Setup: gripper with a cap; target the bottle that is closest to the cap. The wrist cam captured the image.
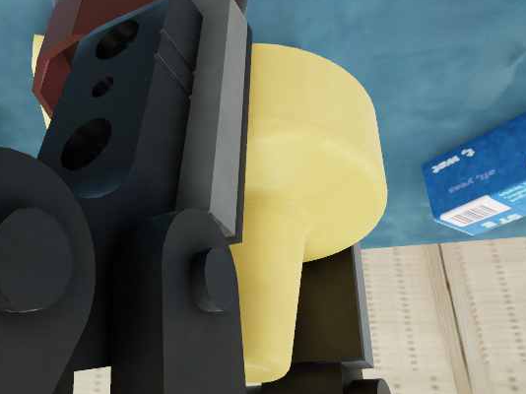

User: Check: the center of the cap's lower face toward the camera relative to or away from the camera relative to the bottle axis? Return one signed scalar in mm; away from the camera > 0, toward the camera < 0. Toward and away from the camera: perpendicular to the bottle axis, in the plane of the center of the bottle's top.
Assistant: -3.2
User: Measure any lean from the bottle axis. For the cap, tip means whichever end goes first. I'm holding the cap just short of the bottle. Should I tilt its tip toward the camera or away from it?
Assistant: Toward the camera.
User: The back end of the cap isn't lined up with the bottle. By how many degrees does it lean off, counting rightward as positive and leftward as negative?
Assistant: -2°
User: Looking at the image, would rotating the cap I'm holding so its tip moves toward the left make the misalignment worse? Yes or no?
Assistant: No
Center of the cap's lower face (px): [254, 132]
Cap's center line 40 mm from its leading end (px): [245, 375]
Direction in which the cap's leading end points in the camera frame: [0.07, -0.79, 0.60]
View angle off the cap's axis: 51°
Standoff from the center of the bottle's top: 6.8 mm
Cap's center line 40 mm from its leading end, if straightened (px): [253, 379]
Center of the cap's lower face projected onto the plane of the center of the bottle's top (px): [254, 102]
